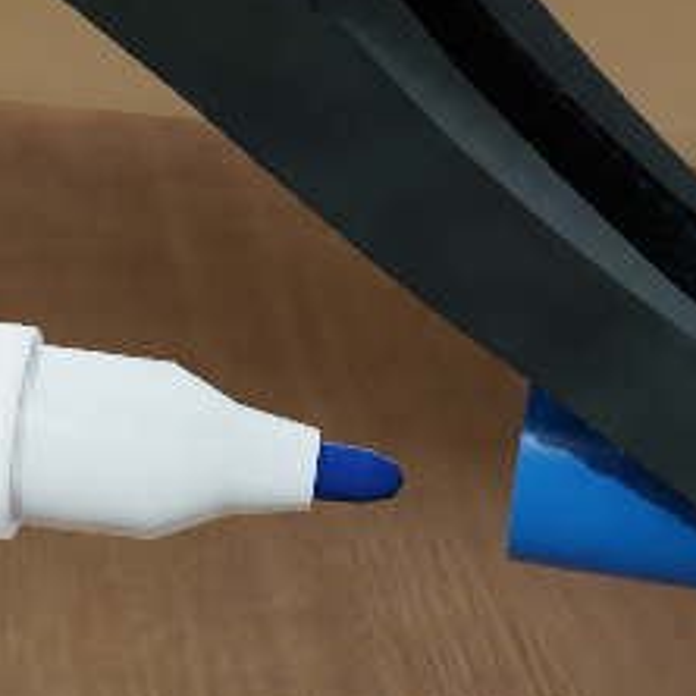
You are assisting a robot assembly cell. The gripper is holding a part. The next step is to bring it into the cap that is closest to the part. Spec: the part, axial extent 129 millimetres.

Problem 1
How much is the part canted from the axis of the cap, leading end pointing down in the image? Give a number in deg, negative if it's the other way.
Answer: -2
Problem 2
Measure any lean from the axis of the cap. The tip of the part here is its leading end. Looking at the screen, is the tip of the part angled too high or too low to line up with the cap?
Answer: Too high
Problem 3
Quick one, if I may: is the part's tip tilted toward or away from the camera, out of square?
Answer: Away
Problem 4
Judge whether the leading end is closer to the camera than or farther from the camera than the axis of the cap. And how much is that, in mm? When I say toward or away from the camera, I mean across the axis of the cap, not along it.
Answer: Can't tell exactly from this view: somewhere between 18 mm closer and 5 mm farther. A closer look or another angle would help.
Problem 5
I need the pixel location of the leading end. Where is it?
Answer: (404, 481)
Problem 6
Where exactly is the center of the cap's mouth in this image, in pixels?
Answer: (523, 453)
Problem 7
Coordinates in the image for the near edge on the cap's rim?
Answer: (519, 452)
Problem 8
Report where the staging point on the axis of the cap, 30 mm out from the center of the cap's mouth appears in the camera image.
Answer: (113, 389)
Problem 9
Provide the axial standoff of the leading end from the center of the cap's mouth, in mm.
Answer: 8
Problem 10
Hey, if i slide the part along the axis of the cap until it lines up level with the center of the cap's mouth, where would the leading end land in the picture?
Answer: (517, 499)
